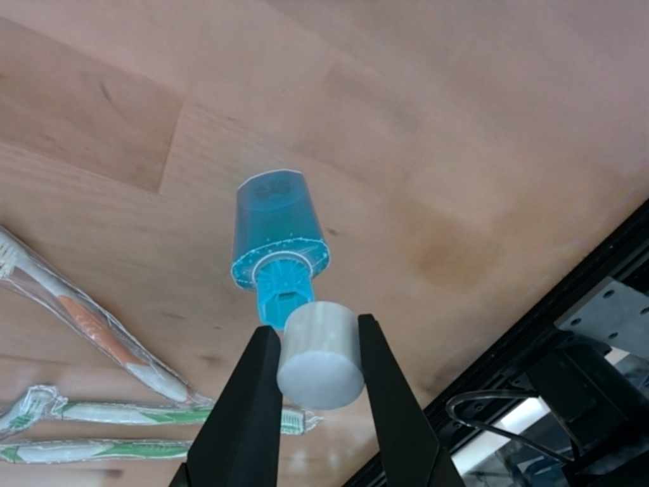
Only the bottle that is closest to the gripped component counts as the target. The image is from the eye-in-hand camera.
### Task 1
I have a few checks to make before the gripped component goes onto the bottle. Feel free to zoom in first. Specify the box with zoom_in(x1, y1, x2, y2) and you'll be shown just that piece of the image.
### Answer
zoom_in(210, 230, 380, 400)
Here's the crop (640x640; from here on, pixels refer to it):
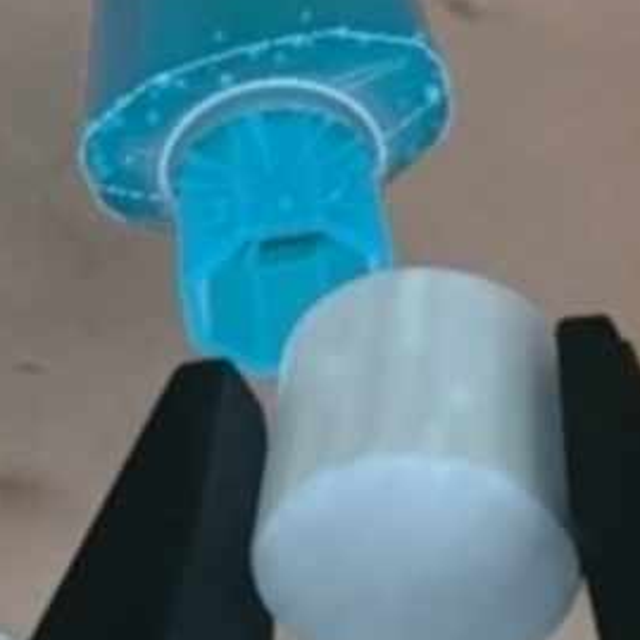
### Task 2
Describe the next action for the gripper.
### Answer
Swing the gripped component's back end 12° right and 7° away from the camera, pivoting on its leading end. Move the gripped component 9.6 mm left and 4.4 mm towards the camera. Then slide it straight on.
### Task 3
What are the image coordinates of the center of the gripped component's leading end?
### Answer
(428, 380)
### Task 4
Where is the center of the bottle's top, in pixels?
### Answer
(290, 298)
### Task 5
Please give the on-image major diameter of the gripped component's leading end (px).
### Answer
292
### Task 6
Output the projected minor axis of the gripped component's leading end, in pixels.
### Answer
218
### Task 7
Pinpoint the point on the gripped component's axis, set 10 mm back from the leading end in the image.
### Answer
(422, 481)
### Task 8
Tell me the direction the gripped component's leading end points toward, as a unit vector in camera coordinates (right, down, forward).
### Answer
[0.04, -0.49, 0.87]
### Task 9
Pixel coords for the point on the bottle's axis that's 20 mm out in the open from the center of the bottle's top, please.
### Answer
(316, 512)
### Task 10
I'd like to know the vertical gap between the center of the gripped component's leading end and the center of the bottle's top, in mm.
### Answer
7.3
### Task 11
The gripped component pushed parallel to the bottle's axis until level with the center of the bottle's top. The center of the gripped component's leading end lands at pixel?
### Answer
(412, 312)
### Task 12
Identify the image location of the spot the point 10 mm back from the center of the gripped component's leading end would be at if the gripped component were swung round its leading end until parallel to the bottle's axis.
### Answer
(452, 488)
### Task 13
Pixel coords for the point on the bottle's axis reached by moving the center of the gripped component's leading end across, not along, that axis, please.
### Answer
(299, 368)
